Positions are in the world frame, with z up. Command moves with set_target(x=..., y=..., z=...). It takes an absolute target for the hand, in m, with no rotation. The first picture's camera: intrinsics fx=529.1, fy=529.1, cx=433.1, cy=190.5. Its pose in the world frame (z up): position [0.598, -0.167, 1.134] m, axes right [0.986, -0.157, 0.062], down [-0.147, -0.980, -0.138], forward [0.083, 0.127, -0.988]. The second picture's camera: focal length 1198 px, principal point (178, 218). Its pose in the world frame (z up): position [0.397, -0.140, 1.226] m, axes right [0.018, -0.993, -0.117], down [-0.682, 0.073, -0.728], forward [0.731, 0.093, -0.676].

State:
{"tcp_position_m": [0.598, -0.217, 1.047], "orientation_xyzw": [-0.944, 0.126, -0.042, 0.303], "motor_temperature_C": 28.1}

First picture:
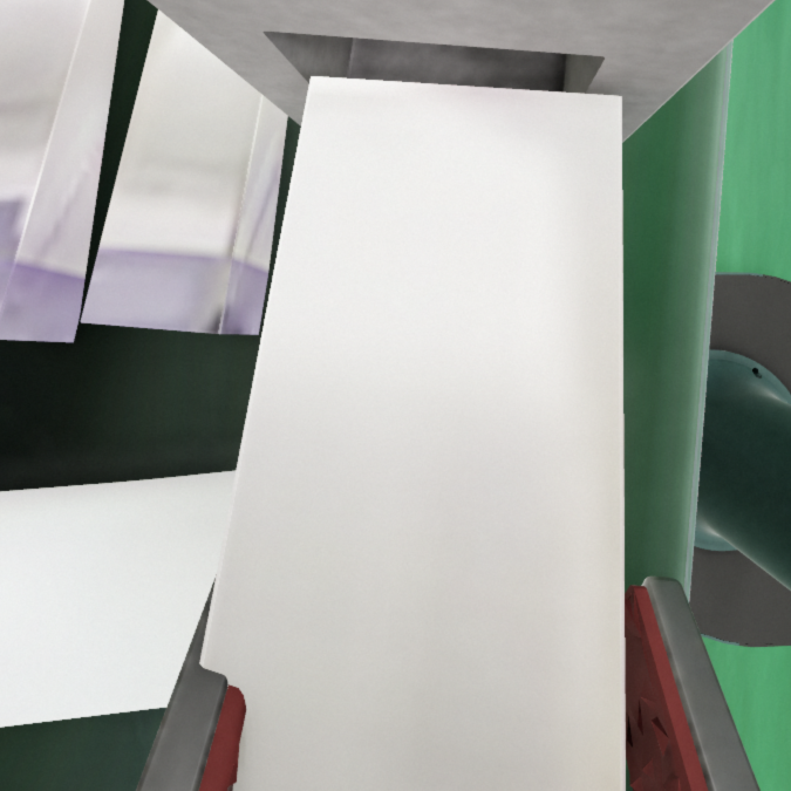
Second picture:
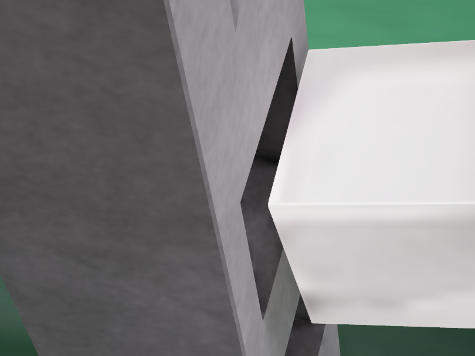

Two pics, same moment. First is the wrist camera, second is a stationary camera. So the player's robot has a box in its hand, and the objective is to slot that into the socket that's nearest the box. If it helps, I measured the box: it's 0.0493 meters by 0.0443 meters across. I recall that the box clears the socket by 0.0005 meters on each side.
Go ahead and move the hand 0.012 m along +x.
set_target(x=0.610, y=-0.217, z=1.047)
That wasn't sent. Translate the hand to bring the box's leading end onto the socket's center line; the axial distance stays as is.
set_target(x=0.593, y=-0.215, z=1.053)
